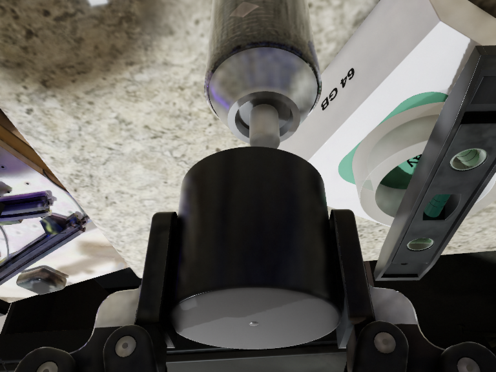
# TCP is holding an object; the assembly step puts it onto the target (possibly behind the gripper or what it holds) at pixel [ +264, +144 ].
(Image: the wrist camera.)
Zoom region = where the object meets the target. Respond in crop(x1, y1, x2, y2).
crop(120, 40, 370, 290)
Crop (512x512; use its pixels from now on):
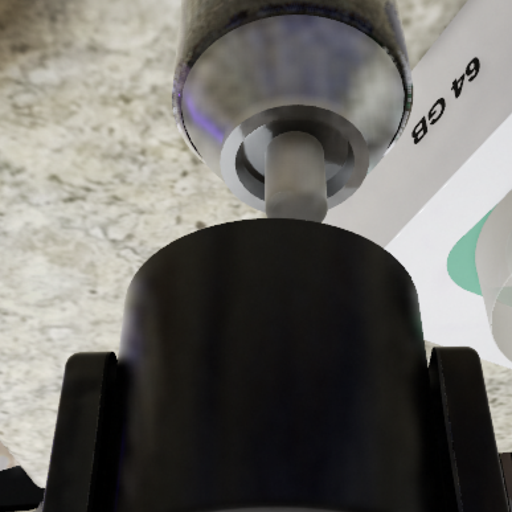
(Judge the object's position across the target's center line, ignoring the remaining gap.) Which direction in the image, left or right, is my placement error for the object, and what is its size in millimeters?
Left, 5 mm
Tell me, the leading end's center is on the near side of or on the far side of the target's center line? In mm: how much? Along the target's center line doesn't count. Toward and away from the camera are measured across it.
Far side, 2 mm
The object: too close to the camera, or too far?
Too far
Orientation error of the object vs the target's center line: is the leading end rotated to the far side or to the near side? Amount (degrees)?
Near side, 0.7°
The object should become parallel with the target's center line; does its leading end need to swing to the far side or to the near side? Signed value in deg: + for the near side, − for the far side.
-0.7
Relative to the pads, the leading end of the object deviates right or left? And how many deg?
Right, 0.4°
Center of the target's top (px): [296, 214]
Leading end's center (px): [271, 316]
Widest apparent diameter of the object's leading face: 294 px
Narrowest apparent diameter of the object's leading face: 176 px
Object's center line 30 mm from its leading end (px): [272, 472]
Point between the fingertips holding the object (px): [272, 367]
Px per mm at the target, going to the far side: 3.7
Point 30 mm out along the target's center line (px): [301, 342]
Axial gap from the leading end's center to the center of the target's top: 23 mm
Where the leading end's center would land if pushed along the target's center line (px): [270, 221]
